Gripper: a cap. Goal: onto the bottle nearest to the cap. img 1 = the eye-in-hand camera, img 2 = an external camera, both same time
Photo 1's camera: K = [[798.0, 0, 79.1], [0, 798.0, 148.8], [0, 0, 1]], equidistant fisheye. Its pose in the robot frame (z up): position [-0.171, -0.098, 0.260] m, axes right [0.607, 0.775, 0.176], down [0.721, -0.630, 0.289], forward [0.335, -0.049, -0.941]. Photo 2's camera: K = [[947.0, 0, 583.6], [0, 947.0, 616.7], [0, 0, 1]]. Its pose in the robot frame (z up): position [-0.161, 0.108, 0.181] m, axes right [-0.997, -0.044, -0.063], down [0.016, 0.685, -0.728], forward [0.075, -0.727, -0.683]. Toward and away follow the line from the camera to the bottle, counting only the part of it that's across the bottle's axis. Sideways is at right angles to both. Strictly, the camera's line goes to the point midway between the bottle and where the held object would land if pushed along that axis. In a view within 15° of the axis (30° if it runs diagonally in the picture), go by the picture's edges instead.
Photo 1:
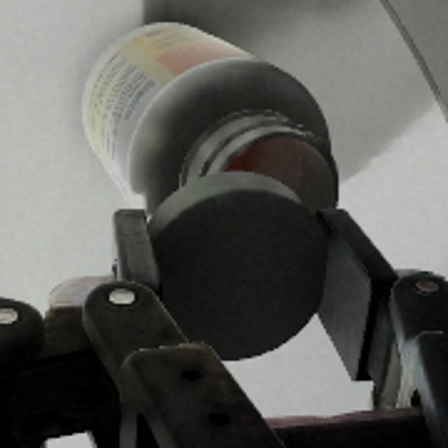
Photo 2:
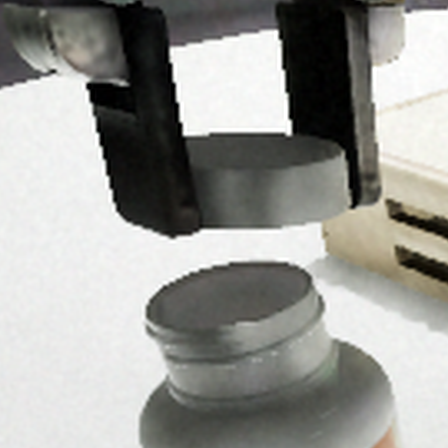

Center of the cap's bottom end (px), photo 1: (228, 258)
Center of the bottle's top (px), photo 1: (274, 203)
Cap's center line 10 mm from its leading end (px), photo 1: (238, 278)
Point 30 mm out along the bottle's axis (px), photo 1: (332, 255)
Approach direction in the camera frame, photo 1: [-0.18, -0.29, 0.94]
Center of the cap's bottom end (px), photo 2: (253, 205)
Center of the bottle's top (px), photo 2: (229, 292)
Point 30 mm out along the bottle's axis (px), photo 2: (178, 139)
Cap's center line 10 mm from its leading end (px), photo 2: (245, 154)
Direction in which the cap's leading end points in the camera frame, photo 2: [-0.04, 0.81, 0.59]
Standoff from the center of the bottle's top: 12 mm
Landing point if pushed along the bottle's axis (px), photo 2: (269, 259)
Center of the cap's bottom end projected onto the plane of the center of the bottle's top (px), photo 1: (211, 237)

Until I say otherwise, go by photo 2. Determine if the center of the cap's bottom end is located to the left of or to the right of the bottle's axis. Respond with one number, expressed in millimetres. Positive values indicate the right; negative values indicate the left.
10

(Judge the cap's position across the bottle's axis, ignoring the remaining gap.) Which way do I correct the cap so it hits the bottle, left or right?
left

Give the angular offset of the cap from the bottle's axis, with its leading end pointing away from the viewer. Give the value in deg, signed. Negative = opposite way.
-4

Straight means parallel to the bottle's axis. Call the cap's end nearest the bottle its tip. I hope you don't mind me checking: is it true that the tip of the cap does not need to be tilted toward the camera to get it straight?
Yes

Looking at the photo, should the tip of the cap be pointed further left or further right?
It should be pointed further right.

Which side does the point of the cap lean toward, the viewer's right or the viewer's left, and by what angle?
The viewer's left, 8°

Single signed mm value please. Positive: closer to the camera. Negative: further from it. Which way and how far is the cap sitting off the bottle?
-14

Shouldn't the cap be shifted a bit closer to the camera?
Yes
